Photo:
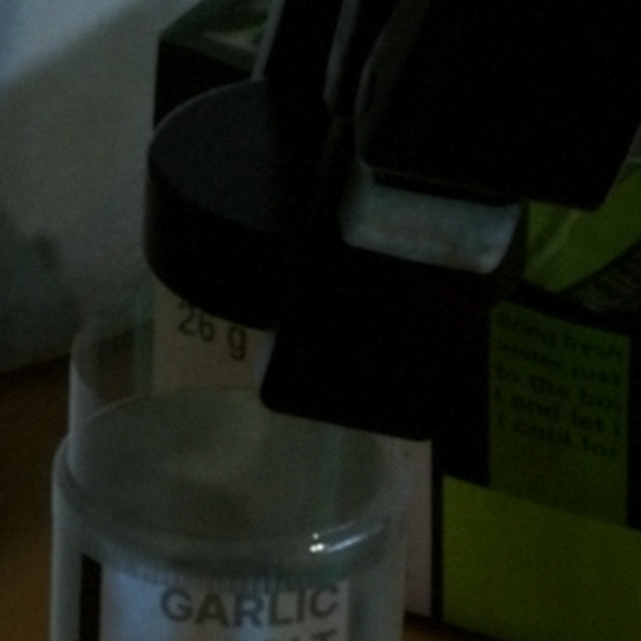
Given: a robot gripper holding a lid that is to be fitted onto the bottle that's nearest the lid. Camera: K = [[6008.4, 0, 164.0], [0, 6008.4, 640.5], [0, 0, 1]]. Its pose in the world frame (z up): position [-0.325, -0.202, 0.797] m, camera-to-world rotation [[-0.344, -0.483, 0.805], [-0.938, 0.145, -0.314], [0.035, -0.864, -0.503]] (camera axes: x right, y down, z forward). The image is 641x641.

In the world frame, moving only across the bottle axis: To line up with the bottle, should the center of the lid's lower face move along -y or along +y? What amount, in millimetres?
10.2 mm +y

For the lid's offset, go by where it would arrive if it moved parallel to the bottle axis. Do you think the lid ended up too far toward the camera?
No

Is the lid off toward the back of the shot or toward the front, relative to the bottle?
Toward the back

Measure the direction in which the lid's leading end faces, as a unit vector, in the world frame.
[0.02, -0.01, -1.00]

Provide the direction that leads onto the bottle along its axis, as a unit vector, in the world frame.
[0.00, 0.00, -1.00]

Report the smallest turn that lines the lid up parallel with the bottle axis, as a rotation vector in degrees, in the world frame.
[1, 1, 0]

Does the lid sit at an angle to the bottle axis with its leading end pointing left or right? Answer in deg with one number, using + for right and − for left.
0

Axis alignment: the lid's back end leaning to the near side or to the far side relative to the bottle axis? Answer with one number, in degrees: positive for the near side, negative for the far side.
+1

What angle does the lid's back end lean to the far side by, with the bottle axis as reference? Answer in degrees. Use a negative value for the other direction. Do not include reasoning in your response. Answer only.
-1

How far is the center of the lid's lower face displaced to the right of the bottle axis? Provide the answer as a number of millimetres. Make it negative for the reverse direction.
+10.6

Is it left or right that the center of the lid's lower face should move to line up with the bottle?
Left

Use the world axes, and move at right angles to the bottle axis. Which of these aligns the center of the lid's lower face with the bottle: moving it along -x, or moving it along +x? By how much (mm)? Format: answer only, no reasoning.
3.1 mm +x

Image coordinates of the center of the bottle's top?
(233, 461)

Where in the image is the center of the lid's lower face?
(334, 250)

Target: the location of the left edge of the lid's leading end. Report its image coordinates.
(141, 240)

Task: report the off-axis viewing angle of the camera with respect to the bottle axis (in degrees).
62

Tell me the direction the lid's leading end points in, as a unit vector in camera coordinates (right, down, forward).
[-0.03, 0.85, 0.52]

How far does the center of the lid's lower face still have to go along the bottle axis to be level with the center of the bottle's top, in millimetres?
28.3 mm

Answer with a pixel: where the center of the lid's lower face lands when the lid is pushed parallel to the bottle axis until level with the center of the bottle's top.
(322, 462)
